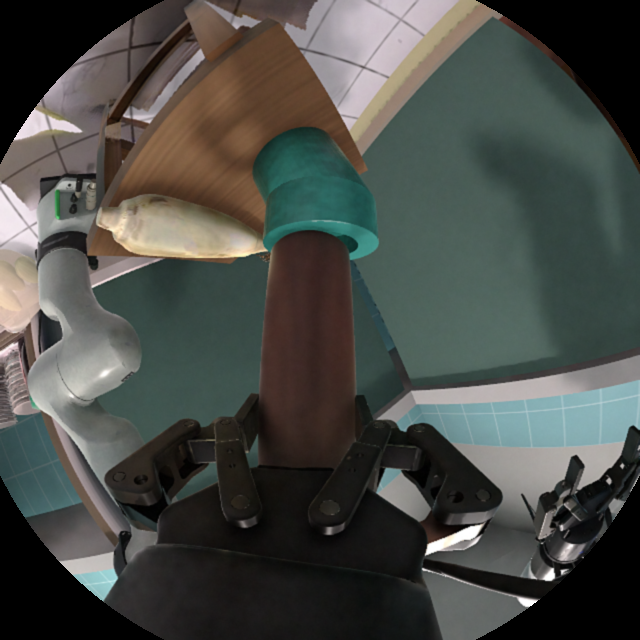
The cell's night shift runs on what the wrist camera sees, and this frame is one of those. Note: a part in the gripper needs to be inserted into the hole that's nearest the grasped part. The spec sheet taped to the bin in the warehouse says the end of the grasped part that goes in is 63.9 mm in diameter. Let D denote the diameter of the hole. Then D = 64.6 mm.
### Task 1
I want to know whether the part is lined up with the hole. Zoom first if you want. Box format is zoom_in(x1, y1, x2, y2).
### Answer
zoom_in(120, 230, 480, 590)
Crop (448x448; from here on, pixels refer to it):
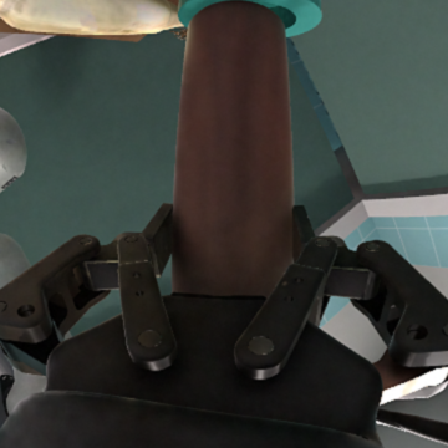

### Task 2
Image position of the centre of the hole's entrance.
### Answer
[249, 20]

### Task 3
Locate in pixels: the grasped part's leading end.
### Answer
[236, 29]

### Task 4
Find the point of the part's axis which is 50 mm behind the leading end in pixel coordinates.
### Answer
[235, 99]

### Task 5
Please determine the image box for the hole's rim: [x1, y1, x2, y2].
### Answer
[203, 1, 296, 34]

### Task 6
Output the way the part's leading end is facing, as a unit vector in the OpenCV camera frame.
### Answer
[0.00, -0.94, 0.35]

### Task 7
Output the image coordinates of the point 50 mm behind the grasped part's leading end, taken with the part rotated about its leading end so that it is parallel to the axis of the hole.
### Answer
[235, 105]

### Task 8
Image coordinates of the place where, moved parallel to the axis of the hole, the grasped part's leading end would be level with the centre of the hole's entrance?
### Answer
[236, 15]

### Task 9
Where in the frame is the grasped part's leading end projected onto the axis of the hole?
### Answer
[249, 34]

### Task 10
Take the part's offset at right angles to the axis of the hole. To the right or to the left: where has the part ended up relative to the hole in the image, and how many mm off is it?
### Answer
To the left, 8.8 mm

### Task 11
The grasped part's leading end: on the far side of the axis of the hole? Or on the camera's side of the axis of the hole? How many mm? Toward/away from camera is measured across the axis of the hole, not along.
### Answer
Can't tell exactly from this view: somewhere between 11.0 mm to the camera's side and 0.0 mm. I'd look again from closer, or from another side.

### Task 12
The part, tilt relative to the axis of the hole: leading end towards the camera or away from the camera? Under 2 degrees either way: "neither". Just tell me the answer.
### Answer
Away

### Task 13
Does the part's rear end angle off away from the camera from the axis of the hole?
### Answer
No

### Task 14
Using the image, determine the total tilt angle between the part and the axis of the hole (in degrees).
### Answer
17 degrees
